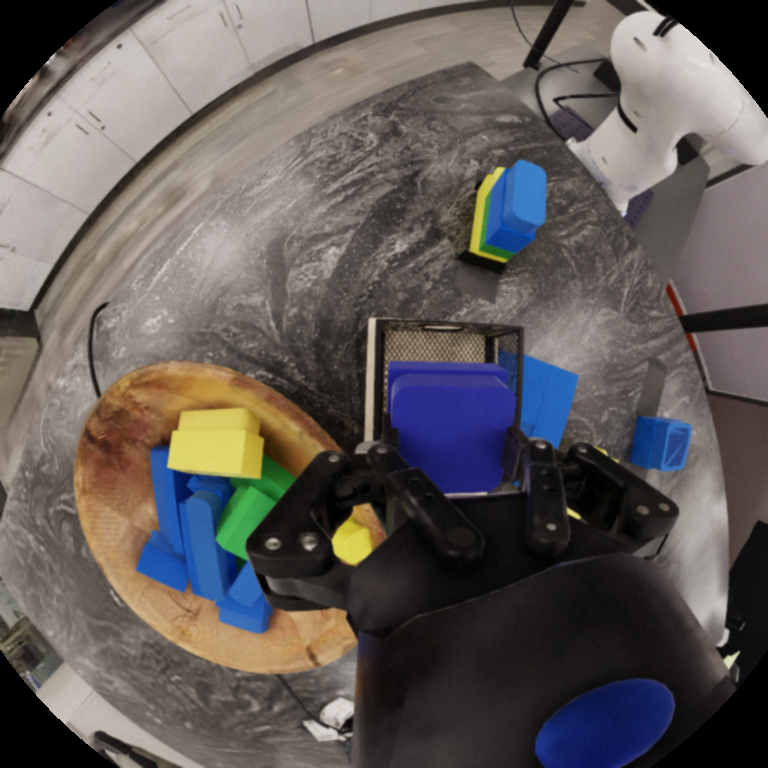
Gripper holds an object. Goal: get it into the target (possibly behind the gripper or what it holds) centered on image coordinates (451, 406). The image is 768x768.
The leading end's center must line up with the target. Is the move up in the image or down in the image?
up
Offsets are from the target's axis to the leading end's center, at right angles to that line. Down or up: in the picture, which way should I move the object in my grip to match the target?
up
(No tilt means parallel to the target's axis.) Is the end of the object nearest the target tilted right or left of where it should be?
right
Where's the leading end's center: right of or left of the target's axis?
left
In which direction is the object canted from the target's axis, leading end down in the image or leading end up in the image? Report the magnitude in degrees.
up, 15°
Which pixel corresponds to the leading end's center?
[440, 414]
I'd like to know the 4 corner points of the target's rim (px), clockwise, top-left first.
[380, 320], [519, 328], [510, 480], [377, 484]
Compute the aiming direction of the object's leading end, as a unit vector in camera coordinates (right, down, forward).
[0.01, -0.31, 0.95]
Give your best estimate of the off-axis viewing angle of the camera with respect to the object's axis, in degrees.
25°
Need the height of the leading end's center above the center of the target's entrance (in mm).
13.8 mm
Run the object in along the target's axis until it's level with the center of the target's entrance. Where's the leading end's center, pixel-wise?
[436, 410]
